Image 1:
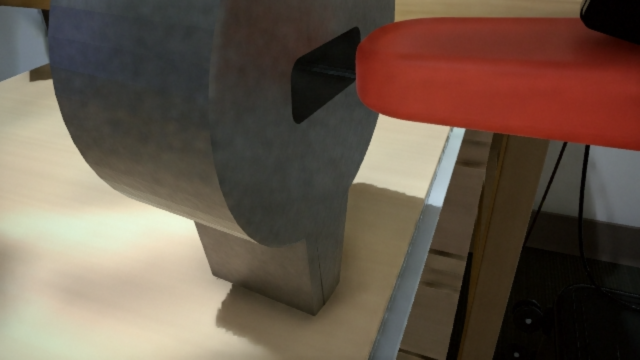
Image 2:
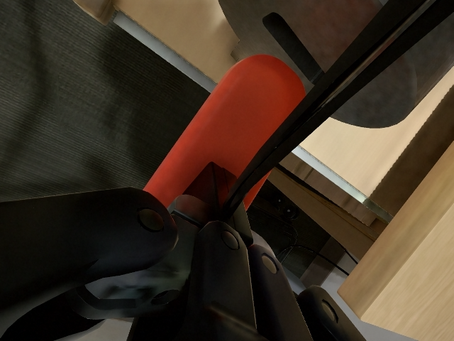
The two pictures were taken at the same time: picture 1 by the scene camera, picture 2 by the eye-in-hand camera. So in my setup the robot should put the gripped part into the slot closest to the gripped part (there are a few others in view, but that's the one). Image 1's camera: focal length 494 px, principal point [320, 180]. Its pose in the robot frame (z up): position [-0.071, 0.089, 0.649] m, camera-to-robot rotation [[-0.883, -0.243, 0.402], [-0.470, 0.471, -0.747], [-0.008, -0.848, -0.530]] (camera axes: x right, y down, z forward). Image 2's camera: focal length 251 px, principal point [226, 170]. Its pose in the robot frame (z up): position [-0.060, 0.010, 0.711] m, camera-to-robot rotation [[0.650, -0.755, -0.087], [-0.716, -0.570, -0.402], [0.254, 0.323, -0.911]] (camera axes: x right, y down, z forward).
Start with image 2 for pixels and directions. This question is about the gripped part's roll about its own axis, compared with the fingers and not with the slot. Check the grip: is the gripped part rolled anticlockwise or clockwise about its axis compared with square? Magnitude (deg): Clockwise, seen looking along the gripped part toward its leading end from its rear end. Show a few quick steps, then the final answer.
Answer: Across its leading end, its midline runs from [267, 53] to [299, 82]
Square in the fingers, that would run from [267, 52] to [299, 82]
So it's rolled about 1° anticlockwise
Answer: Anticlockwise, 1°
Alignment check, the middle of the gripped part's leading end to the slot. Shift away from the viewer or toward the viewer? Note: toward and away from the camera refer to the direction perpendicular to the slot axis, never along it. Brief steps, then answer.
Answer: Image 2: leading end at [283, 68], slot at [297, 53]
Image 1: leading end at [362, 61], slot at [329, 71]
Let g be the gap along the axis, d the offset away from image 2's camera, and s the offset to the right in image 2
s ≈ -0.5 mm
In image 2 it looks 7.5 mm out along the axis: 0.92 g + 0.39 d = 7.5
In image 1 it looks -3.8 mm across the axis (down is positive): 0.76 d - 0.65 s = -3.8
Solving: g = 10.5 mm, d = -5.4 mm
Answer: Away
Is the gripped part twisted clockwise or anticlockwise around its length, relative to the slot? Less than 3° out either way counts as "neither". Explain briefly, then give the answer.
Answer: Across its leading end, its midline runs from [267, 53] to [299, 82]
Matched to the slot, that would run from [267, 52] to [299, 82]
So it's rolled about 2° anticlockwise
Answer: neither
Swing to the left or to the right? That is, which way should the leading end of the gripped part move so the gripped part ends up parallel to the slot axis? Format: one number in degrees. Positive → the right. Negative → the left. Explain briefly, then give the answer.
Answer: Leading end at [283, 68]
30 mm back along its center line: [244, 128]
If it were straight, that would be at [237, 123]
The difference has a component of 8.5 px to the right
At about 2.33 px/mm, that's 8.5 / 2.33 = 3.6 mm
Its rear end leans asin(3.6 / 30) = 7° that way, so its leading end points to the left
Answer: 7
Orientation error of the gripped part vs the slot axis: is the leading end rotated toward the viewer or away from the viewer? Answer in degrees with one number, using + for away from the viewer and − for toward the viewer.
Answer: 1
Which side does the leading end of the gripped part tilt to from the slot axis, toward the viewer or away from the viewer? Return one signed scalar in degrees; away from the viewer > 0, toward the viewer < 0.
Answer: 1
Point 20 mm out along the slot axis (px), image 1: [398, 83]
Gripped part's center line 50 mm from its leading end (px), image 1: [577, 74]
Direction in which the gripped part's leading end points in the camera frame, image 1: [-0.93, -0.14, 0.35]
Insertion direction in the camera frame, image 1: [-0.88, -0.24, 0.40]
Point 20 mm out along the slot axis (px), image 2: [267, 89]
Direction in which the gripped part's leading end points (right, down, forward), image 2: [0.55, -0.83, -0.07]
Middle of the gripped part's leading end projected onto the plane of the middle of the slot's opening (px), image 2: [300, 48]
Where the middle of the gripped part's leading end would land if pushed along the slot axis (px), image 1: [326, 56]
